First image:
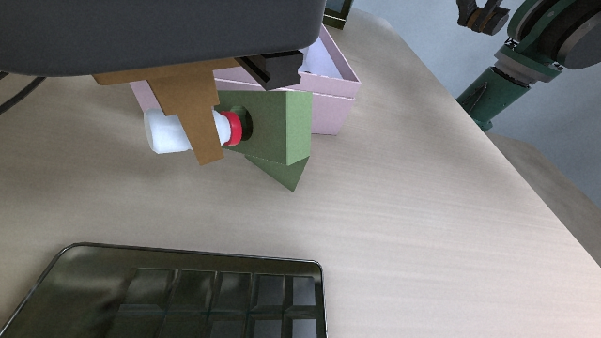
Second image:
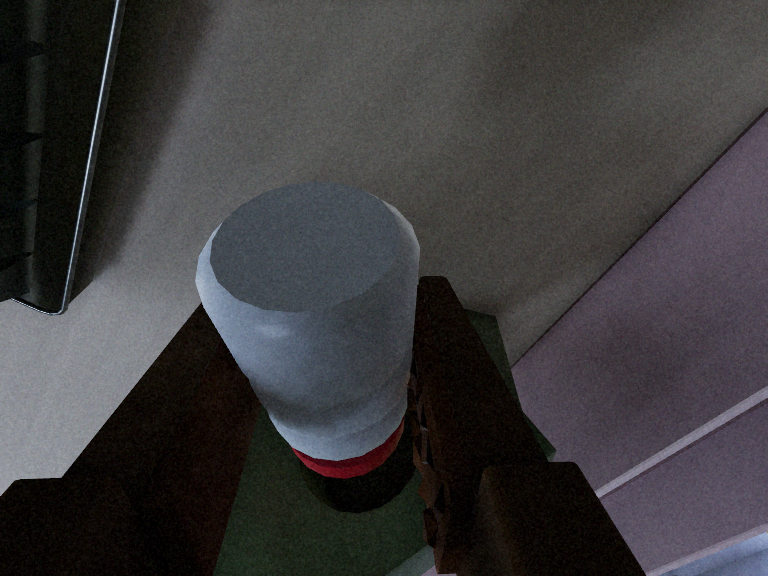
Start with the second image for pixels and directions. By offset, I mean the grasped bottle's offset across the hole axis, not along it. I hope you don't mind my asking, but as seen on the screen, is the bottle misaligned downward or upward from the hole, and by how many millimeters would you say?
Upward, 2.7 mm

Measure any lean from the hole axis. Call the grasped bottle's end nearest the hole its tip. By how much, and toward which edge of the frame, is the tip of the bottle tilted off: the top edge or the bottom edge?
2° toward the bottom edge

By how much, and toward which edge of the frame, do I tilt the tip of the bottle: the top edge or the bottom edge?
2° toward the top edge

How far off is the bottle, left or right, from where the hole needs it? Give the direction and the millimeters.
1.0 mm left

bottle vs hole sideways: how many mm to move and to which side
1.0 mm, right

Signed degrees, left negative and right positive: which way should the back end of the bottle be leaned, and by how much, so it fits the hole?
-12°
